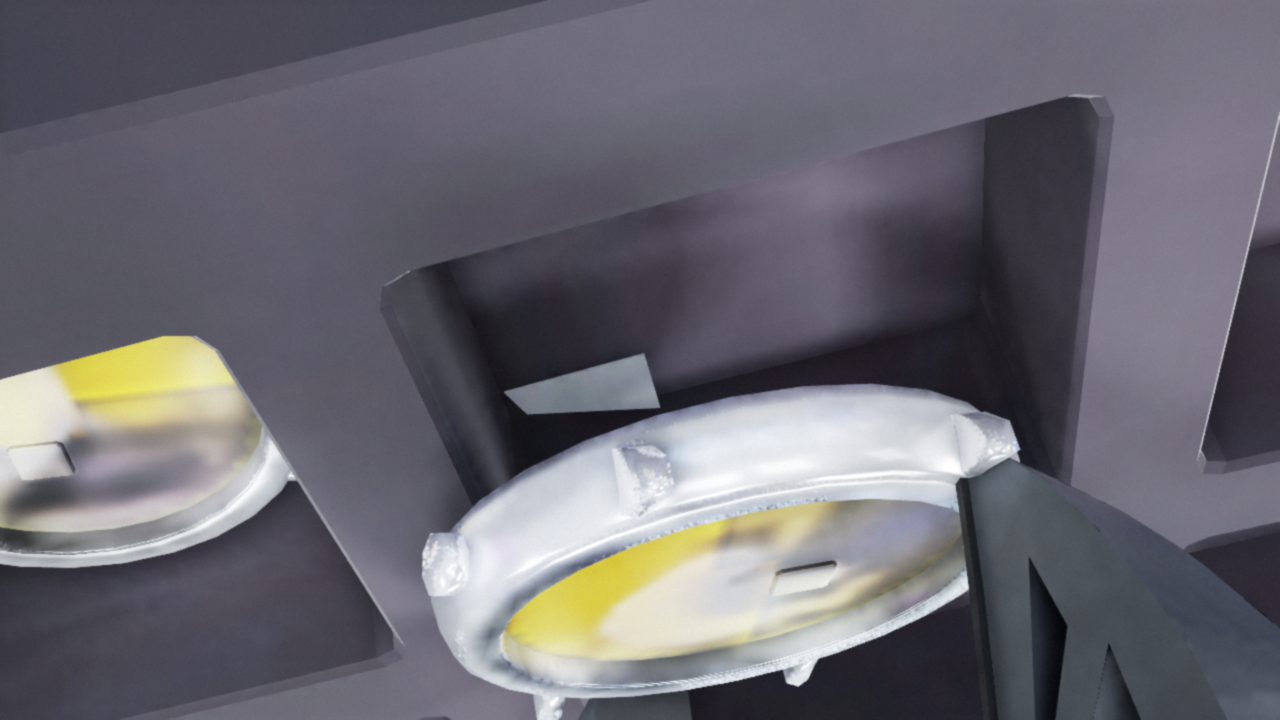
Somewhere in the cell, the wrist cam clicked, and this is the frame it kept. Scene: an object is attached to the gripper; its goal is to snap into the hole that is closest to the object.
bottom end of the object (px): (720, 517)
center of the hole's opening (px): (769, 405)
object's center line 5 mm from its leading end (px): (732, 565)
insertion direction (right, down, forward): [-0.16, -0.77, 0.62]
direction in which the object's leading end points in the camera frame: [-0.20, -0.86, 0.47]
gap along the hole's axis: 8 mm
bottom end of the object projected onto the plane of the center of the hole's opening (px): (704, 449)
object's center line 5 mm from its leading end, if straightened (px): (730, 561)
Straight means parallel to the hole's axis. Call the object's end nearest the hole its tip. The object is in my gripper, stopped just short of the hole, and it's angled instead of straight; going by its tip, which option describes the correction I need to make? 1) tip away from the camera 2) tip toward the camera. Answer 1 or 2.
1
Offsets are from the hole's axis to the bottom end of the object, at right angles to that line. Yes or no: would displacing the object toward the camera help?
Yes
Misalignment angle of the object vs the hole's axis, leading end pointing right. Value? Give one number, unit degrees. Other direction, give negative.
-1
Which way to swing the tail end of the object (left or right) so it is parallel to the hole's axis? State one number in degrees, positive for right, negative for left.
-1
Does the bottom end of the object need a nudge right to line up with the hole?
yes
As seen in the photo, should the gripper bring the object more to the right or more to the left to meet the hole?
It should bring it more to the right.
